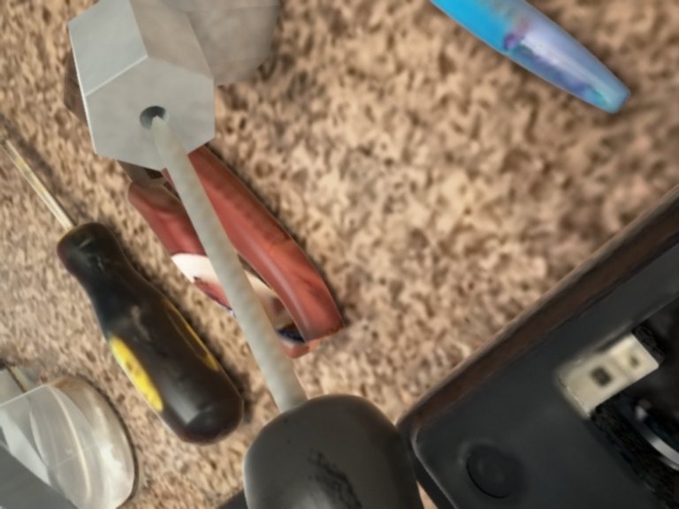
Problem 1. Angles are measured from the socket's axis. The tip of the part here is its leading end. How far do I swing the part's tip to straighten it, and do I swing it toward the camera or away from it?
4°, away from the camera
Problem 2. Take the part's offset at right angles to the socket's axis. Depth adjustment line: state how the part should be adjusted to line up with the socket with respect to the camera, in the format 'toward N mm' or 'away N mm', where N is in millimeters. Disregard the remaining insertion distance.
away 3.6 mm
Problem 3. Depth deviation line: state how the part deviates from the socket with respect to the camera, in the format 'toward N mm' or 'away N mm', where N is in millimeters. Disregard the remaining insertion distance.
toward 3.6 mm
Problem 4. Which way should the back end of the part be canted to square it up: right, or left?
It should be canted left.
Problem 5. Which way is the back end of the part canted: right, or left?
It's canted right.
